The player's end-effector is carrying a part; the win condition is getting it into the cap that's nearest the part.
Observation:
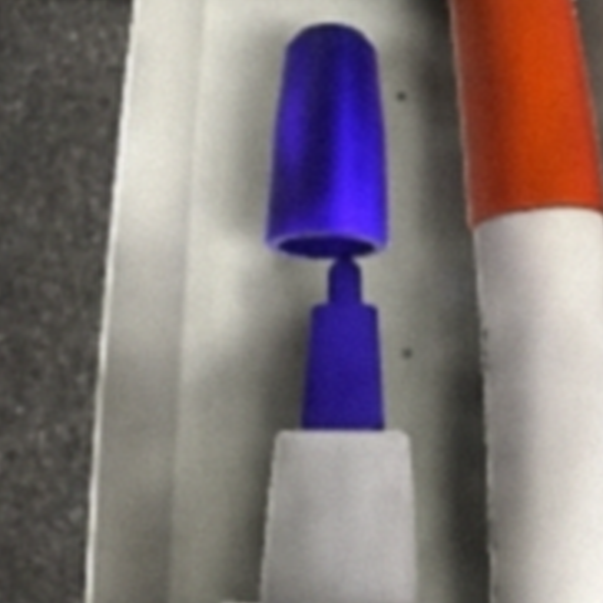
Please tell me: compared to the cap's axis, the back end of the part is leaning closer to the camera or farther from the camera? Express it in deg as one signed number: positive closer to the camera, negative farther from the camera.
+2
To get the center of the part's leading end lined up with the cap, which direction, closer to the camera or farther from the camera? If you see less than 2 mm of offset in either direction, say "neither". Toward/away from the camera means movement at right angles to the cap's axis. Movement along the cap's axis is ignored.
neither
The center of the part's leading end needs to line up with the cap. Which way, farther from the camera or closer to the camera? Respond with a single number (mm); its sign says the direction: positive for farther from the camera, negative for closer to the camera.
0
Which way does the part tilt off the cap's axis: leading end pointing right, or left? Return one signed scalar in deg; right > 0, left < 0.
-1
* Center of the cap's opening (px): [326, 247]
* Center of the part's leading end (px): [345, 252]
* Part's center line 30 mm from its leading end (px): [341, 500]
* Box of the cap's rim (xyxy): [278, 236, 374, 258]
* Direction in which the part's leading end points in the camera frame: [0.03, -0.95, 0.32]
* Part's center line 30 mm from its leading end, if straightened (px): [337, 500]
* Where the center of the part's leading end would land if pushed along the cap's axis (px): [345, 248]
